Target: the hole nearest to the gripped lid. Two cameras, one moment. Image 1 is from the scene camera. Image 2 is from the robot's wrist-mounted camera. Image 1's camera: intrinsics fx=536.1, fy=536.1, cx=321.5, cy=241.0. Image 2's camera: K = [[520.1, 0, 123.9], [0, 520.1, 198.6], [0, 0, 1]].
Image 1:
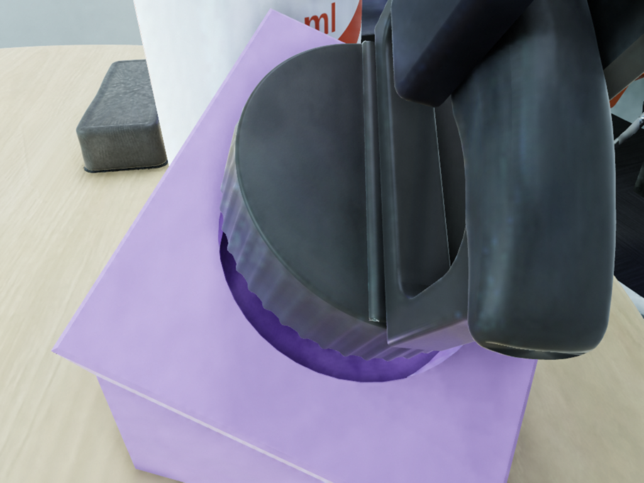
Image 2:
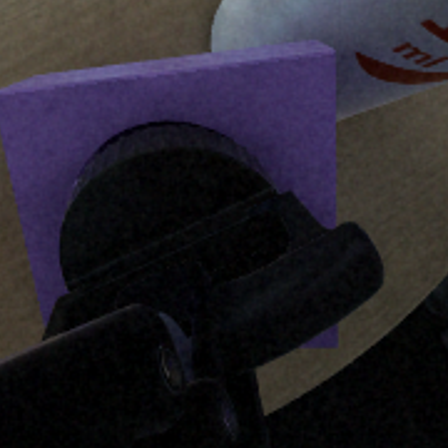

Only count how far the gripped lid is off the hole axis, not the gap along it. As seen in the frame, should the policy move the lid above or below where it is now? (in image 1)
Below
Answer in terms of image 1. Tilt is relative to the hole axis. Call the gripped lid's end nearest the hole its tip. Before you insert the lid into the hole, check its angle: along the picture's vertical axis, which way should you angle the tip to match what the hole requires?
Up
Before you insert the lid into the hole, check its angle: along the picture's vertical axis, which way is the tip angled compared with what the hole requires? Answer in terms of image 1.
Down
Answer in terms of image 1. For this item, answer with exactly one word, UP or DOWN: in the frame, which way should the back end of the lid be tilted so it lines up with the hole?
DOWN
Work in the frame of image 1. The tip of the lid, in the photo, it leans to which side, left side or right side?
left
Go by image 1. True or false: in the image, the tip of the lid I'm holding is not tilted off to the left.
False
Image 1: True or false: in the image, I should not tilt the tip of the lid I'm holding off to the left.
True
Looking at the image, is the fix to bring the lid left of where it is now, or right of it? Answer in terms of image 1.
The fix is to bring it right.
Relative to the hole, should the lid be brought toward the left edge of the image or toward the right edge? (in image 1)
It should be brought toward the right edge.
